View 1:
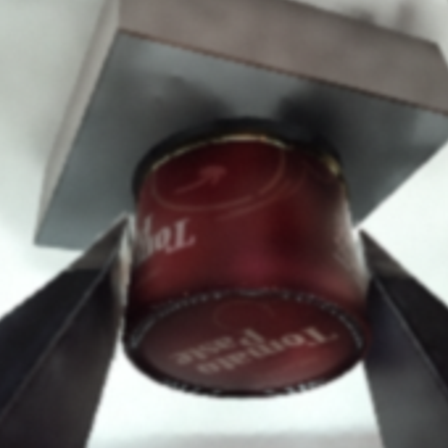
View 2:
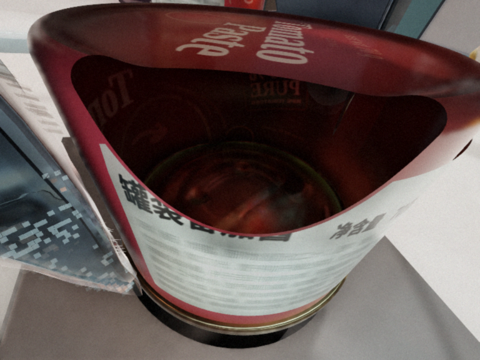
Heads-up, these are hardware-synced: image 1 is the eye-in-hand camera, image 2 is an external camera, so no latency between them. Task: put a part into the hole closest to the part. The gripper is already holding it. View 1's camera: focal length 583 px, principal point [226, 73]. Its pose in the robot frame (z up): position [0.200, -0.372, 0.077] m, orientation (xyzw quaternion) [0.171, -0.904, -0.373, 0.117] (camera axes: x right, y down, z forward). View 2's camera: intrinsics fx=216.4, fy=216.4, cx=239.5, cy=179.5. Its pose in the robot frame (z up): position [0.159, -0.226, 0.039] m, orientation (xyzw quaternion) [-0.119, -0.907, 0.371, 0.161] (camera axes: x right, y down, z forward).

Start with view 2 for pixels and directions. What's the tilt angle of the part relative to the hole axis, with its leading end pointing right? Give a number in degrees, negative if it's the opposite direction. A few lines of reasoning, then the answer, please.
Leading end at [240, 209]
30 mm back along its center line: [256, 91]
If it were straight, that would be at [277, 95]
The difference has a component of 21.7 px left
At about 6.09 px/mm, that's 21.7 / 6.09 = 3.6 mm
Its rear end leans asin(3.6 / 30) = 7° that way, so its leading end points right
=> 7
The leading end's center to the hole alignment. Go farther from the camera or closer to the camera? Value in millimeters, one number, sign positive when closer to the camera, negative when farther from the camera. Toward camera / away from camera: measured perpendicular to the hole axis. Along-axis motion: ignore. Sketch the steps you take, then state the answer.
View 2: leading end at [240, 209], hole at [235, 220]
View 1: leading end at [241, 199], hole at [237, 184]
Let g be the gap along the axis, d the offset away from view 2's camera, and s the offset to the right in view 2
s ≈ 0.3 mm
In view 2 it looks 3.1 mm out along the axis: 0.6 g + 0.8 d = 3.1
In view 1 it looks 3.9 mm out along the axis: 0.84 g - 0.26 d + 0.48 s = 3.9
Solving: g = 4.6 mm, d = 0.4 mm
=> 0.4
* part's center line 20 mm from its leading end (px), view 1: [244, 269]
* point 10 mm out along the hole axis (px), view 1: [241, 218]
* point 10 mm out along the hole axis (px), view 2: [243, 196]
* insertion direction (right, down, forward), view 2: [-0.20, 0.71, 0.67]
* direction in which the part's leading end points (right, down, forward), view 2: [-0.09, 0.74, 0.67]
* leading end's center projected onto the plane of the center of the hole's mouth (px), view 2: [236, 219]
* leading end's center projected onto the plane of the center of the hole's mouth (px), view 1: [239, 184]
